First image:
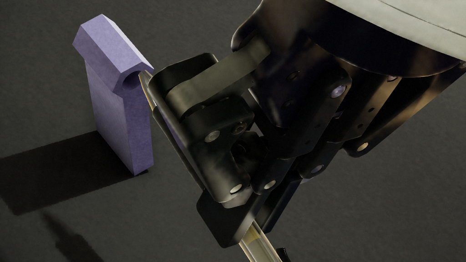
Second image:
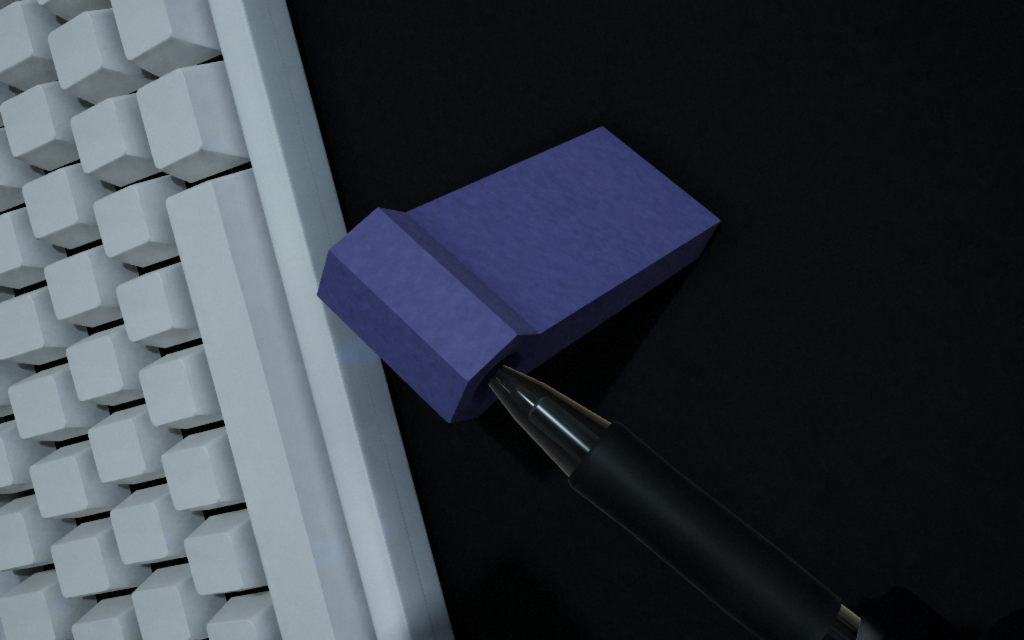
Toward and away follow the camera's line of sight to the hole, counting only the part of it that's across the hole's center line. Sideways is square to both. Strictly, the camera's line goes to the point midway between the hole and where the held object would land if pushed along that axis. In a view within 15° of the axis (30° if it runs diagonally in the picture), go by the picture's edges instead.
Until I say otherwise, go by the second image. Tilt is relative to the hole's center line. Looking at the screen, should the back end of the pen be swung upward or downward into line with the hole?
downward

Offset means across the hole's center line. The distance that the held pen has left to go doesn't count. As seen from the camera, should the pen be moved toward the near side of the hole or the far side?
far

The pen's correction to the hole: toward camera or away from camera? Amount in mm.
Away from camera, 5 mm.

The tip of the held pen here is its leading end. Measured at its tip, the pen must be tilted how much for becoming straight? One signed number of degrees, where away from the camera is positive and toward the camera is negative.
+9°

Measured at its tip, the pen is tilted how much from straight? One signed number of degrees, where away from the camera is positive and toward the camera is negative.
-9°

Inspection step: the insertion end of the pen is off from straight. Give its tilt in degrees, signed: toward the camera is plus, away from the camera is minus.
9°
